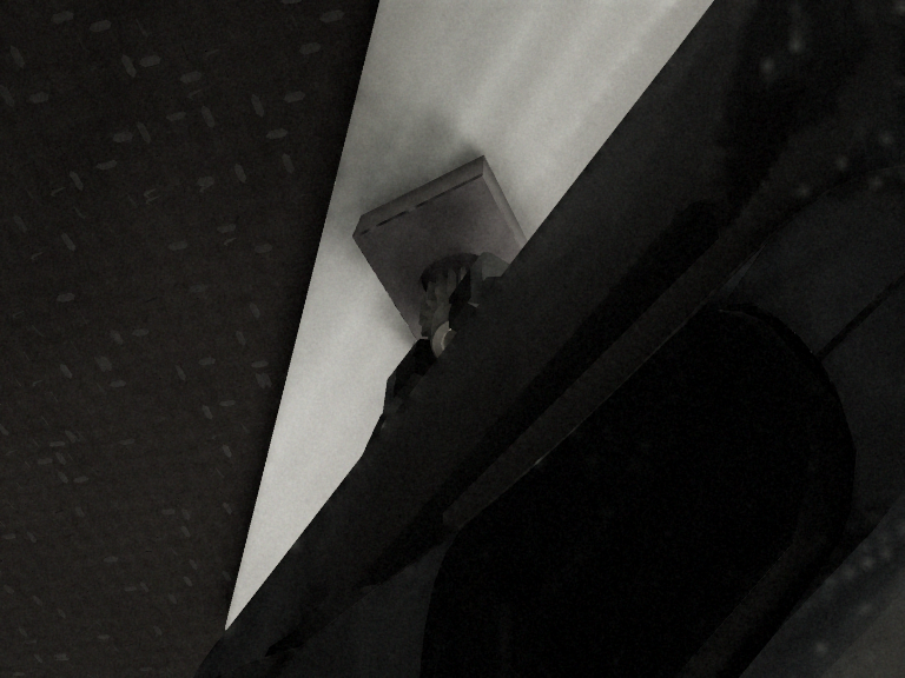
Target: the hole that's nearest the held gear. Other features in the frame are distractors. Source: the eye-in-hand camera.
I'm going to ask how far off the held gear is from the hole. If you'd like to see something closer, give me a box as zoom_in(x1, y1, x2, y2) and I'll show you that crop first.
zoom_in(380, 230, 530, 380)
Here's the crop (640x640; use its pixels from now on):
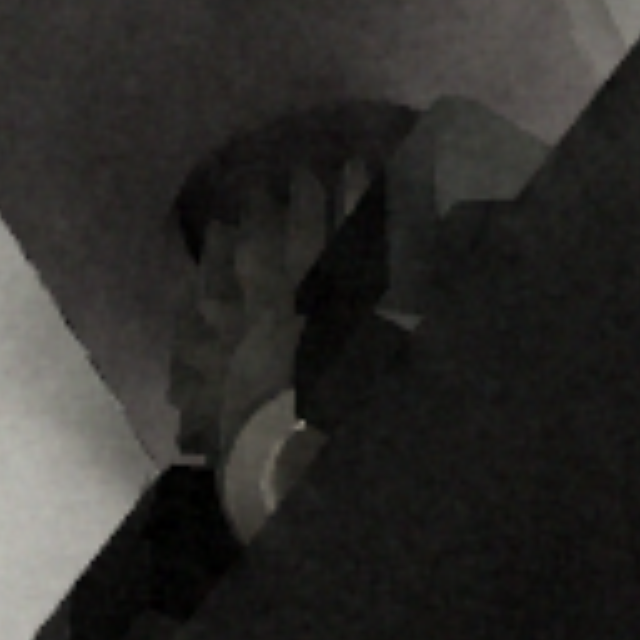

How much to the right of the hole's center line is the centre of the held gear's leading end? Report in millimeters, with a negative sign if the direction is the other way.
0.6

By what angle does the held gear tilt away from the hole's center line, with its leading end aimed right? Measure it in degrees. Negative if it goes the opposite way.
-2

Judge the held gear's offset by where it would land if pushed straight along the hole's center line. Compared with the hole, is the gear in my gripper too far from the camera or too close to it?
It's too far from the camera.

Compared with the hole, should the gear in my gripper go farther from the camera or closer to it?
It should go closer to the camera.

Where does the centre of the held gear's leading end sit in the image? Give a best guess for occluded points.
(354, 318)

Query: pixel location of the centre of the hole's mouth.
(350, 274)

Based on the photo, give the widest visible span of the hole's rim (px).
382

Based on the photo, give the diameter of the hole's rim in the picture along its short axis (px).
339

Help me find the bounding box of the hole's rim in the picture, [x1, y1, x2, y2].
[160, 98, 541, 440]

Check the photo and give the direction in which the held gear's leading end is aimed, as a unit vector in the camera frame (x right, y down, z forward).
[0.02, -0.51, 0.86]

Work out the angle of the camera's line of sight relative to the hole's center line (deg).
27

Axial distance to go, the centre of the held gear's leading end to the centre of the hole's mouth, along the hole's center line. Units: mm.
1.1 mm

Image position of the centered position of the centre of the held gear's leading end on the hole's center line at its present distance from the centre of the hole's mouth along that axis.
(349, 281)

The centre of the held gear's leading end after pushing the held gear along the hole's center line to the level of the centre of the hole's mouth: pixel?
(355, 311)
